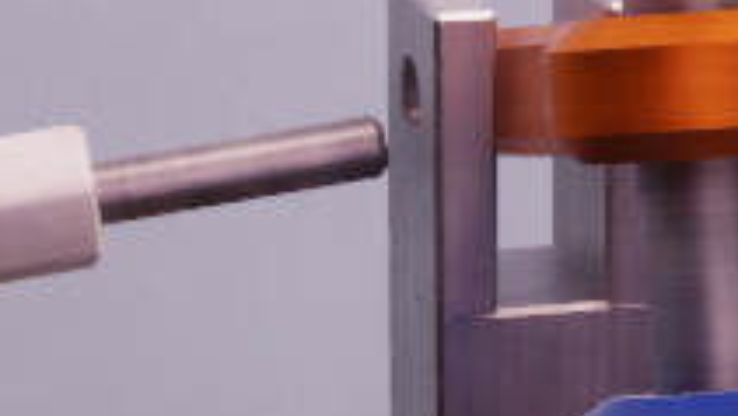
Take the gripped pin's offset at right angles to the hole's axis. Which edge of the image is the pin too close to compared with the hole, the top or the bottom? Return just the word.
bottom

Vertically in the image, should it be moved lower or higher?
Higher

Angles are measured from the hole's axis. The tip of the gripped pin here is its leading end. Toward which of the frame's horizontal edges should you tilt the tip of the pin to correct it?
Toward the bottom edge

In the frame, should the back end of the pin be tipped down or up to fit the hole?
up

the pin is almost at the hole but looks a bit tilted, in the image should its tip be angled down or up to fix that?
its tip should be angled down.

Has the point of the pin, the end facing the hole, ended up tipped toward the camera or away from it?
Toward the camera

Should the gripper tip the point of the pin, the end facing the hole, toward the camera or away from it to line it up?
Away from it

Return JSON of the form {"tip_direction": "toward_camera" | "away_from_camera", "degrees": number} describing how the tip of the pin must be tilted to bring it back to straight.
{"tip_direction": "away_from_camera", "degrees": 5.4}
